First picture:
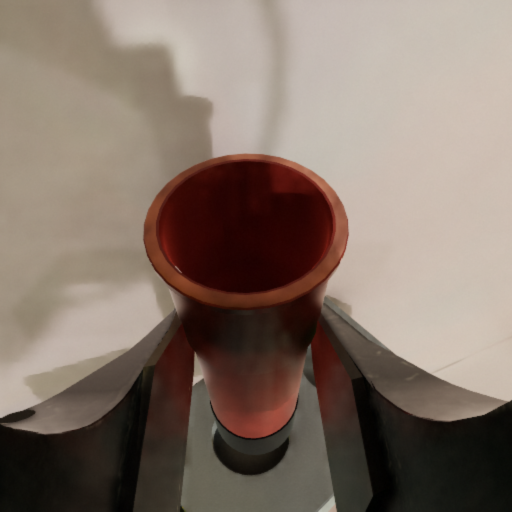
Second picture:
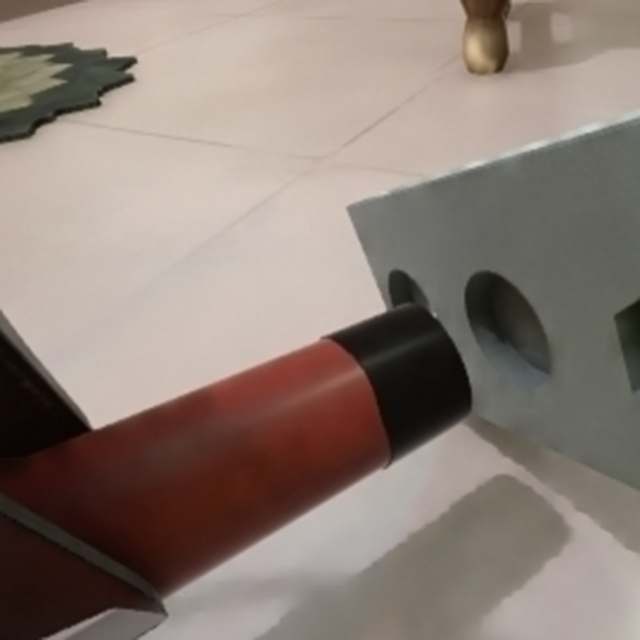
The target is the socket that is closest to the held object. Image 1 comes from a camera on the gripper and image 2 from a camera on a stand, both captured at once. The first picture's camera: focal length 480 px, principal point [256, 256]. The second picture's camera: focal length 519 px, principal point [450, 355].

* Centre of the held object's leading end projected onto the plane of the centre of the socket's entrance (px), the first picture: [255, 433]
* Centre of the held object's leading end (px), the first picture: [254, 413]
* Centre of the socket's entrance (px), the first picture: [250, 434]
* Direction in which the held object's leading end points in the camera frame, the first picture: [0.01, 0.61, 0.80]
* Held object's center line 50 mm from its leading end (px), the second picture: [248, 454]
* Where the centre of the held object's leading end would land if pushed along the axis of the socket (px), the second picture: [499, 327]
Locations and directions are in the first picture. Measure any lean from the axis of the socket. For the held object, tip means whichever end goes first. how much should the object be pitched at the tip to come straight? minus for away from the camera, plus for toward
+4°
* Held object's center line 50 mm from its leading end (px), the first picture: [252, 365]
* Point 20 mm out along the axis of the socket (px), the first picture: [249, 416]
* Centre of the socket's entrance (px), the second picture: [504, 332]
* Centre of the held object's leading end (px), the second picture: [432, 363]
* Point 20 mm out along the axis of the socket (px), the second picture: [446, 365]
